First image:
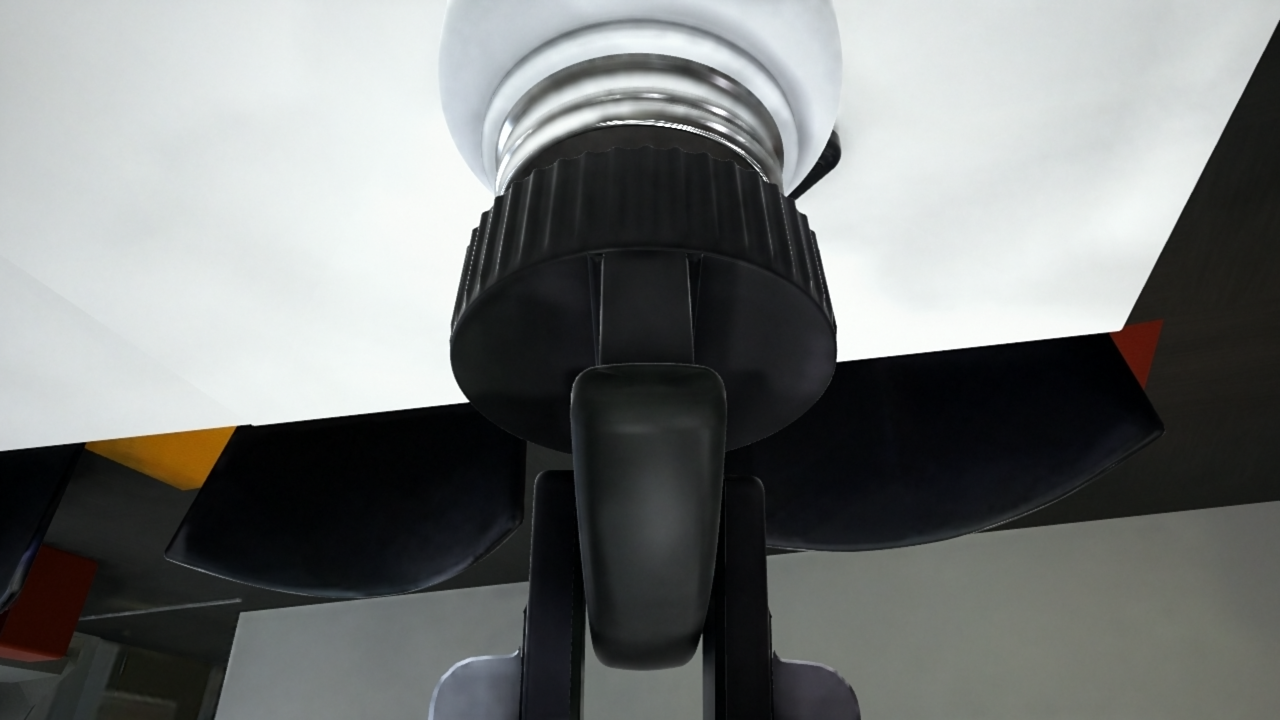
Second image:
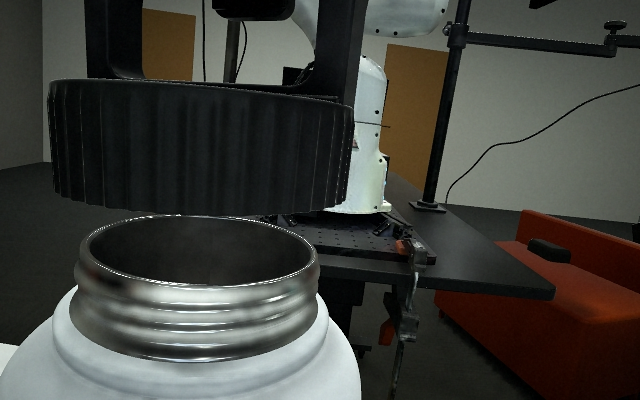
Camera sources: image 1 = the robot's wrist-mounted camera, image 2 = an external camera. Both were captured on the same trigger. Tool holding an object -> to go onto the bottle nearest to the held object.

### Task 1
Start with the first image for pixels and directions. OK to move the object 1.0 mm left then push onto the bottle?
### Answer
No. Tilt the object's back end 4° to the far side, pivoting on its leading end. Then make that move, and slide it straight on.
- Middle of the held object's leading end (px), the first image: (642, 280)
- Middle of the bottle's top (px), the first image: (638, 227)
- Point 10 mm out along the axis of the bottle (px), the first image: (638, 267)
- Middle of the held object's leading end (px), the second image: (212, 188)
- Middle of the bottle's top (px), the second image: (207, 240)
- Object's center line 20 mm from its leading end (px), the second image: (215, 108)
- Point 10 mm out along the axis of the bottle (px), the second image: (210, 203)
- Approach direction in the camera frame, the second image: [-0.13, 0.97, 0.19]
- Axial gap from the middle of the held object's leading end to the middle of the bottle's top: 13.5 mm
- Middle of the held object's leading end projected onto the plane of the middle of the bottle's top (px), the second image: (208, 239)
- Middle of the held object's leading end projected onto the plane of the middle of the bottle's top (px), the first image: (643, 226)
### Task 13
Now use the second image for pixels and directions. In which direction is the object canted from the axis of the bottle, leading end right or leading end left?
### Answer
Right
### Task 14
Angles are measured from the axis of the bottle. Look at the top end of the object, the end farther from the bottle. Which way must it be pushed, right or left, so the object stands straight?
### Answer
Right
